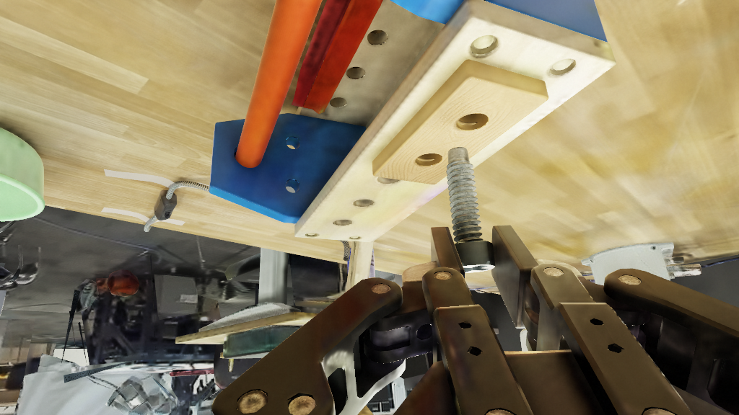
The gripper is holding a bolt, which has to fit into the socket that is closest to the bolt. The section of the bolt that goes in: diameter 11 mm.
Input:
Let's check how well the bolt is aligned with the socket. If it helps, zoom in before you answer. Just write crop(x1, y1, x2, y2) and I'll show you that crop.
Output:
crop(360, 70, 550, 260)
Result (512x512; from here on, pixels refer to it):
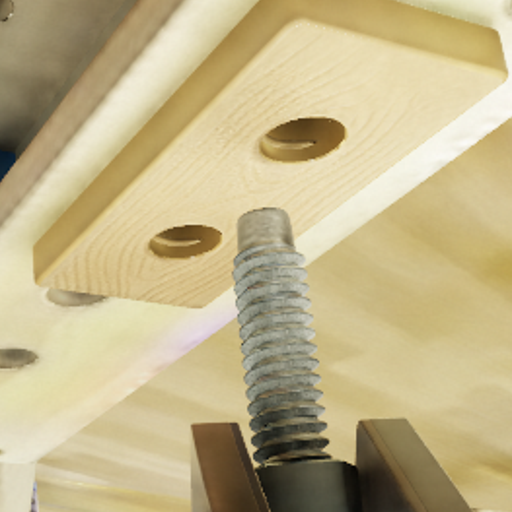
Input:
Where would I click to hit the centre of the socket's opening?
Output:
(302,141)
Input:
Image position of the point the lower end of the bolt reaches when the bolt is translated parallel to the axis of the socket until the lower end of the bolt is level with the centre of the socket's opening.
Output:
(252,149)
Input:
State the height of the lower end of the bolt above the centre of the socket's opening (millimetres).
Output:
12.4 mm
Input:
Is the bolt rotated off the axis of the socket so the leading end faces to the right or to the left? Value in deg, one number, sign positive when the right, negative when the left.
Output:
1
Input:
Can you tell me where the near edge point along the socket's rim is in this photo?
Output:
(300,119)
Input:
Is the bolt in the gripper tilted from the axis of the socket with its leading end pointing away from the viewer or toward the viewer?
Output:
toward
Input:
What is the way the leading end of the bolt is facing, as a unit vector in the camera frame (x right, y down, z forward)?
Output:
[-0.05, -0.95, 0.31]
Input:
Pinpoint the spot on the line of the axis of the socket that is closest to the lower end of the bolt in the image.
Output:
(314,209)
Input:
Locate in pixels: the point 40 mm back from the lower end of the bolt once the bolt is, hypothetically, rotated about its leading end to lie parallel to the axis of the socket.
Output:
(298,458)
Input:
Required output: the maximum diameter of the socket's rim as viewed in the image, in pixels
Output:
88 px
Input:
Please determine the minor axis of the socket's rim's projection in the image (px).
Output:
43 px
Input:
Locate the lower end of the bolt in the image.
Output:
(262,217)
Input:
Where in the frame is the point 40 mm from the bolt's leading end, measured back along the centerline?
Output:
(292,463)
